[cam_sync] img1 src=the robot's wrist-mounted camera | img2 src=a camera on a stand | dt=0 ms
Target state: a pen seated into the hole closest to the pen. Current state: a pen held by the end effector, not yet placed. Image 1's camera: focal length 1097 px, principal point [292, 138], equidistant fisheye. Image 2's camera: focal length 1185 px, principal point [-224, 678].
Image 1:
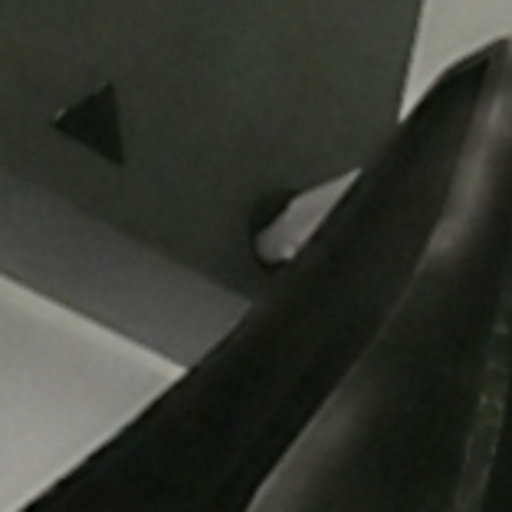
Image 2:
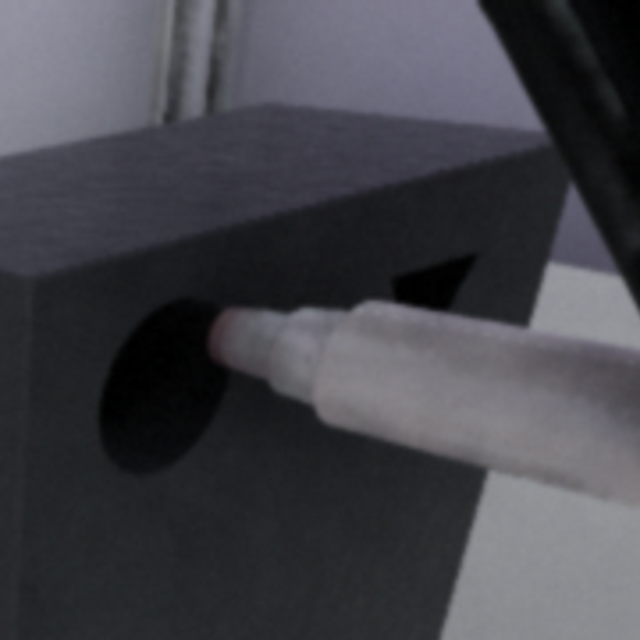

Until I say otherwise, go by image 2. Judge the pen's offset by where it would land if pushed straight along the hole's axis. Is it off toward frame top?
Yes
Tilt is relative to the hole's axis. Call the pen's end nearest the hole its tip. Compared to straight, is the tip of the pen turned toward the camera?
Yes
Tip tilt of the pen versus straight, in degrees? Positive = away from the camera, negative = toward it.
-2°
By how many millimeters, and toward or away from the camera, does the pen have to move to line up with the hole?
2 mm toward the camera.
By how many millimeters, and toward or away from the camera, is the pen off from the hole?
2 mm away from the camera.
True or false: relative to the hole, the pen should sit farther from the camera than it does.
False
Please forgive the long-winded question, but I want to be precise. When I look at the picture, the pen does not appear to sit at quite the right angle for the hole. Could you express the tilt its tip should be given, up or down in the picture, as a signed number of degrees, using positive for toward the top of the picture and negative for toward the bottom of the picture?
+3°
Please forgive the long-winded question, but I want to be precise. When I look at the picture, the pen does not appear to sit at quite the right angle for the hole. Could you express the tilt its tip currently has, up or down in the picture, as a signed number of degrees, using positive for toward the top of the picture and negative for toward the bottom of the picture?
-3°
